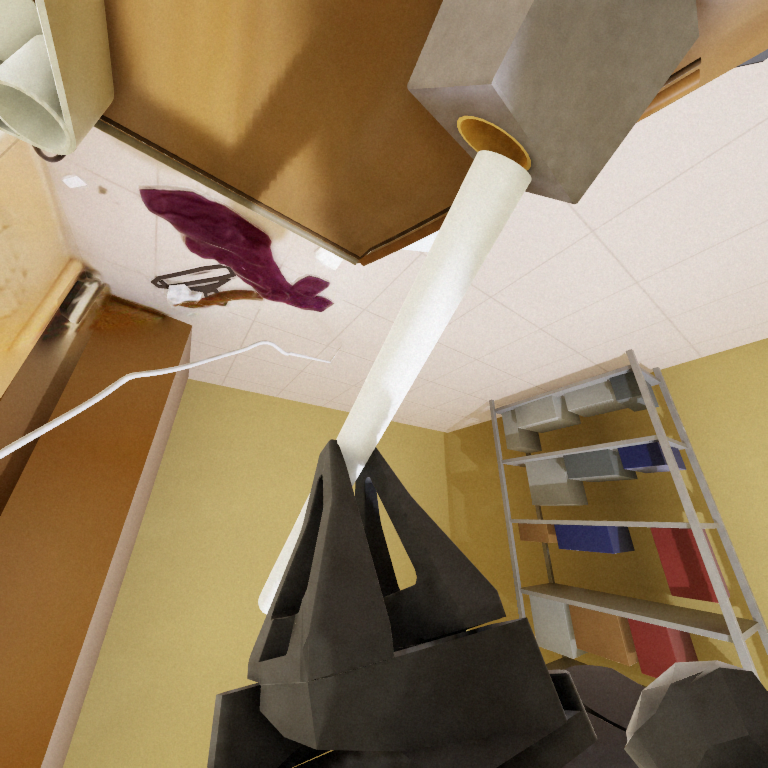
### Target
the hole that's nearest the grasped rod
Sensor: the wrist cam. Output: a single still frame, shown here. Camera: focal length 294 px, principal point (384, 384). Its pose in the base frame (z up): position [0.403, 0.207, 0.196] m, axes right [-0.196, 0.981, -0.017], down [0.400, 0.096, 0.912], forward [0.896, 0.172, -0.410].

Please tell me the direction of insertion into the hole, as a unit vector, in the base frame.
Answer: [-0.78, 0.32, -0.54]
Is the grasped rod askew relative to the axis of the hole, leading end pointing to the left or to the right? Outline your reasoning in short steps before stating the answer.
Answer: Leading end at (503, 167)
50 mm back along its center line: (420, 322)
If it were straight, that would be at (413, 319)
The difference has a component of 8.0 px to the right
At about 2.79 px/mm, that's 8.0 / 2.79 = 2.9 mm
Its back end leans asin(2.9 / 50) = 3° that way, so its leading end points to the left
=> left
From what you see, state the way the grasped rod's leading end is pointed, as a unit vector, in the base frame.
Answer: [-0.79, 0.26, -0.55]
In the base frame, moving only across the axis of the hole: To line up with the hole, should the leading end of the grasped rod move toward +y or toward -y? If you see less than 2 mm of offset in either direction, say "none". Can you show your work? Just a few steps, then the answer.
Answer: Move to the right ≈ -5.6 mm, along [0.08, 0.90, 0.42]
Move further from the camera ≈ -0.3 mm, along [0.62, 0.29, -0.73]
y: -5.6 × 0.9 + -0.3 × 0.29 = -5.1 mm
=> -y
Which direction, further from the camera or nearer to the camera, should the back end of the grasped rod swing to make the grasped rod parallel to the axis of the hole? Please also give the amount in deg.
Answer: nearer, 1°
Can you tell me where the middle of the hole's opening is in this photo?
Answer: (493, 145)
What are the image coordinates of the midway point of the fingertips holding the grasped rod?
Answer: (347, 447)
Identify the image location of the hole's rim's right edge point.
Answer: (526, 166)
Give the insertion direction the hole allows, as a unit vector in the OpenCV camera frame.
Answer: [0.47, -0.77, -0.42]
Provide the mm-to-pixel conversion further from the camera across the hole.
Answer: 1.4
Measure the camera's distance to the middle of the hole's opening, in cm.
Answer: 11.0 cm
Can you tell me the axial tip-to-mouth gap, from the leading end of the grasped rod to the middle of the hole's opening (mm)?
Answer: 2.7 mm
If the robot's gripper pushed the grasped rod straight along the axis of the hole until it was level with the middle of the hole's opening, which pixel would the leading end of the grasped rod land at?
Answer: (510, 157)
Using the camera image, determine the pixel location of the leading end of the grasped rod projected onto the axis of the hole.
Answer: (487, 156)
